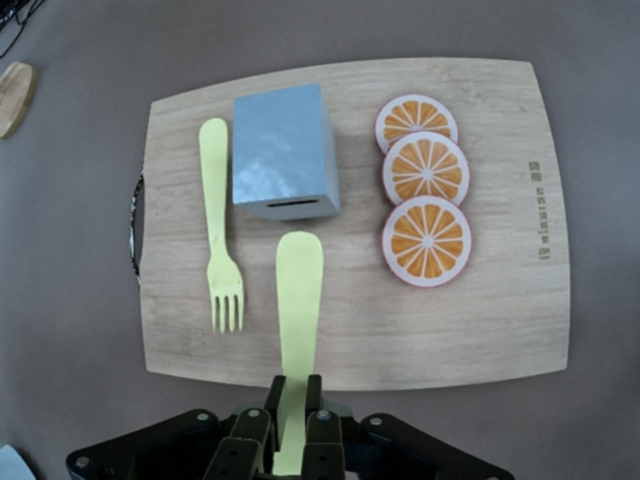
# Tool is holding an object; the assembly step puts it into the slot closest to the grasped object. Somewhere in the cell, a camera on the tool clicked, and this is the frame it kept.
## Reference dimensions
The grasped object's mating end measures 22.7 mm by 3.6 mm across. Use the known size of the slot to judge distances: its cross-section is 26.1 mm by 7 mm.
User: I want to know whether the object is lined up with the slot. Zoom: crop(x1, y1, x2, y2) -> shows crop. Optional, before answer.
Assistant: crop(200, 120, 480, 400)
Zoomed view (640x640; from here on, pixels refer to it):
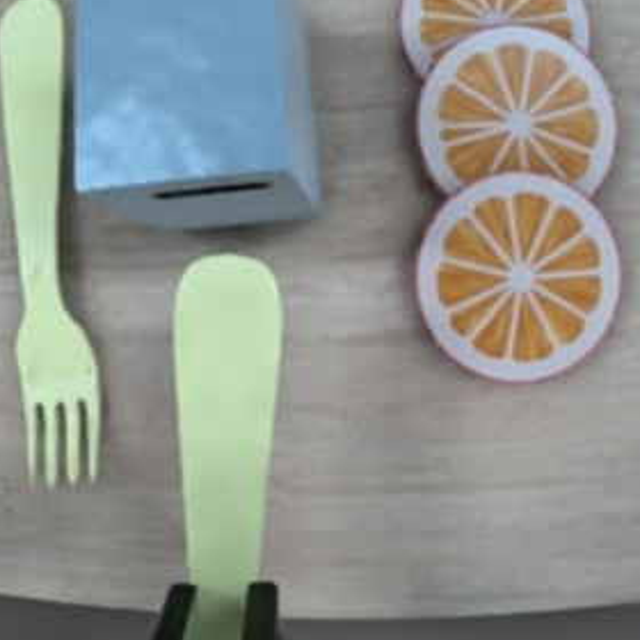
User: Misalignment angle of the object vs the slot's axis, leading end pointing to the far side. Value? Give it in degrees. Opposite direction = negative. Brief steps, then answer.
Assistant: If it were straight, the object would be seen about 83° from end-on
It's seen about 83° from end-on
Its rear end leans 83 - 83 = 0°
Final answer: 0
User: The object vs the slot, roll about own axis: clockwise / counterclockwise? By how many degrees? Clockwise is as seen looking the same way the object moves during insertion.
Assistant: clockwise, 9°
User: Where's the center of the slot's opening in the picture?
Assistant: (210, 190)
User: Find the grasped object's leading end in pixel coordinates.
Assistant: (227, 253)
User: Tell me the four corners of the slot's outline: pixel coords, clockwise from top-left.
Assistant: (150, 194), (264, 181), (270, 187), (160, 199)
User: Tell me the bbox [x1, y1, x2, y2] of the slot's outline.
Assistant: [150, 181, 270, 199]
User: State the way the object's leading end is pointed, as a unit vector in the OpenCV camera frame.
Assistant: [-0.01, -1.00, 0.09]
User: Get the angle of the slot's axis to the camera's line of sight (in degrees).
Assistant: 78°
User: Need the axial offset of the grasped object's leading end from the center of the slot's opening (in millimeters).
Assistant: 15.5 mm
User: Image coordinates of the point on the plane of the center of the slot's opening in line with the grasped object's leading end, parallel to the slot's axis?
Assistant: (223, 181)
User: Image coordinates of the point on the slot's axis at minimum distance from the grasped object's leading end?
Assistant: (214, 259)
